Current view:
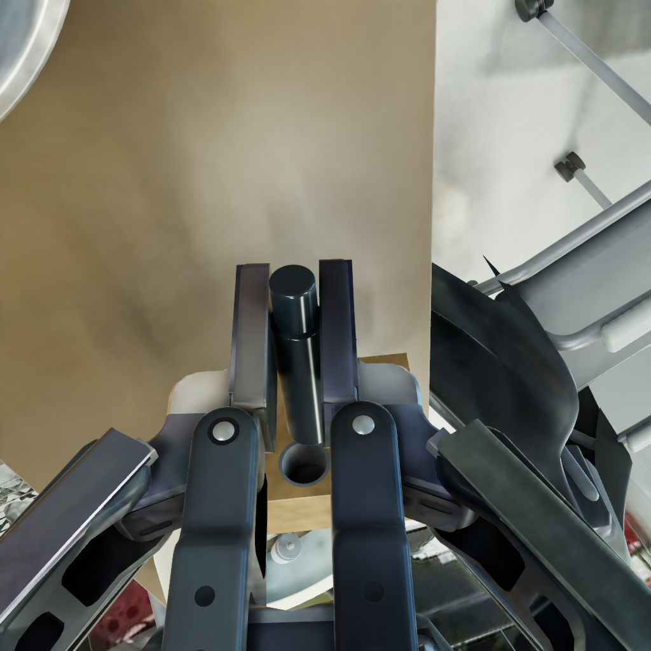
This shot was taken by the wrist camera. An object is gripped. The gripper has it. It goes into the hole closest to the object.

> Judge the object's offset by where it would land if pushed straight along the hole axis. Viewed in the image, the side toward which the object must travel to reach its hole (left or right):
Left

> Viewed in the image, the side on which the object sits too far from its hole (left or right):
Right

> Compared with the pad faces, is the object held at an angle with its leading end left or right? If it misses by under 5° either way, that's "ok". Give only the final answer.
ok

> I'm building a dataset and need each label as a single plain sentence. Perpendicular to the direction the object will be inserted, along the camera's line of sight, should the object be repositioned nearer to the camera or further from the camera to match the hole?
It should be repositioned further from the camera.

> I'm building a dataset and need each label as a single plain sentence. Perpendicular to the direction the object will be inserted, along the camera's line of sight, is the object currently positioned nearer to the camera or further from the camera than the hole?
It is positioned nearer to the camera.

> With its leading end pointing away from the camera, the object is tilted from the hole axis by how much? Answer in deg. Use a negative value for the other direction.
-4

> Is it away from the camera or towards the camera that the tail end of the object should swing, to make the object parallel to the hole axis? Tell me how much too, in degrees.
4° towards
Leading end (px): (310, 426)
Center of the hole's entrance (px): (304, 462)
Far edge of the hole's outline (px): (301, 442)
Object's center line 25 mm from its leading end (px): (303, 367)
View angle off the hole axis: 27°
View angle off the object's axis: 33°
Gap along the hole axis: 30.5 mm
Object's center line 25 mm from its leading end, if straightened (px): (302, 373)
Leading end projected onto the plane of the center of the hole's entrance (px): (318, 476)
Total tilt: 4°
